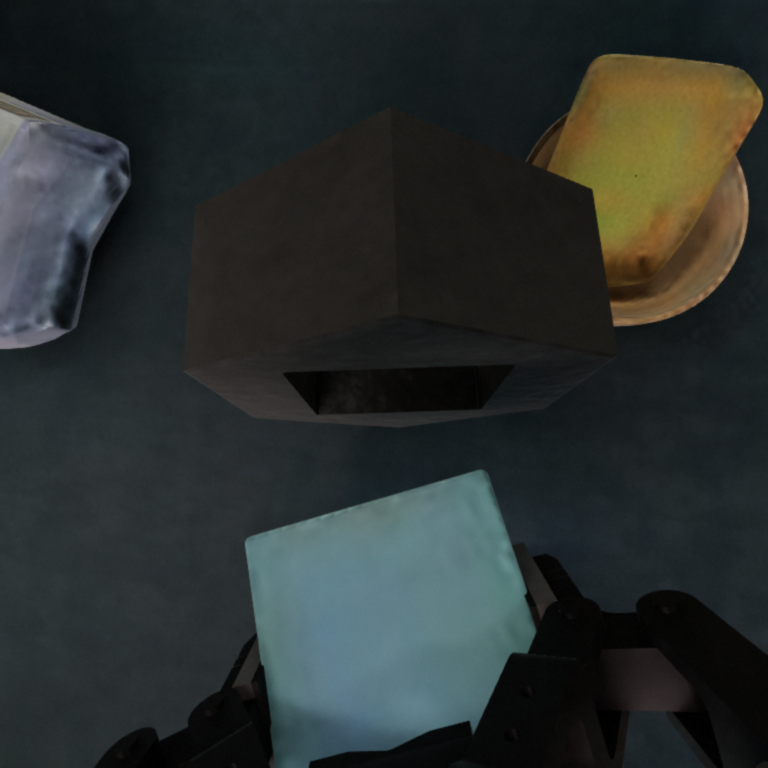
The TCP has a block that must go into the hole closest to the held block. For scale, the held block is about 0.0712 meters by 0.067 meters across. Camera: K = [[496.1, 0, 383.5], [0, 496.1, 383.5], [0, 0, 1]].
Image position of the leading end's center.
(382,515)

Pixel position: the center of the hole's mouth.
(398,394)

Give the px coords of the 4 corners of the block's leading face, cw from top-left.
(242,537), (485,466), (482,500), (313,548)

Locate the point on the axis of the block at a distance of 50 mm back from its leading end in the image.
(423,680)

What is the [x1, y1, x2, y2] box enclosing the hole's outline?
[281, 364, 516, 414]

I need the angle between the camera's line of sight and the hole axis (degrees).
77 degrees

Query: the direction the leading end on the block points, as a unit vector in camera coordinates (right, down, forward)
[-0.25, -0.89, 0.39]

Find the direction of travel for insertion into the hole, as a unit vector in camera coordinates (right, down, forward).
[-0.03, -0.97, 0.25]

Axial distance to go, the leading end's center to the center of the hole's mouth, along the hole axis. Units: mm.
43.5 mm

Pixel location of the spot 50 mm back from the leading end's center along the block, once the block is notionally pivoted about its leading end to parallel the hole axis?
(387,680)

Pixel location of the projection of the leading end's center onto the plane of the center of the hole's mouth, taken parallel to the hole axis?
(379,391)

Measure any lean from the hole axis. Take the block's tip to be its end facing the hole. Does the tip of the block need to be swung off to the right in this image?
Yes.

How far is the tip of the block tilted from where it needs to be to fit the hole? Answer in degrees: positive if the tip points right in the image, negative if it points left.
-13°

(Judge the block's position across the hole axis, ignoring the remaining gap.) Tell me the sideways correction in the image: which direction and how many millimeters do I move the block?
Right, 6.9 mm

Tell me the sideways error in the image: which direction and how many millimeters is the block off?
Left, 6.9 mm

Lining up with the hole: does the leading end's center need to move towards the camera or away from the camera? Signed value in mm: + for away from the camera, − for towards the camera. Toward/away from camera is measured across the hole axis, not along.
4.8

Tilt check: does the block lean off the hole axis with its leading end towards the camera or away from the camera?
away

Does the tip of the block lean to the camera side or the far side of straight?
It leans to the far side, by 9°.

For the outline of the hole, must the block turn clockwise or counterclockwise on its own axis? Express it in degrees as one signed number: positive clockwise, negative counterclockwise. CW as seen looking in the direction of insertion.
7

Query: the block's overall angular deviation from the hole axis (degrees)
15 degrees
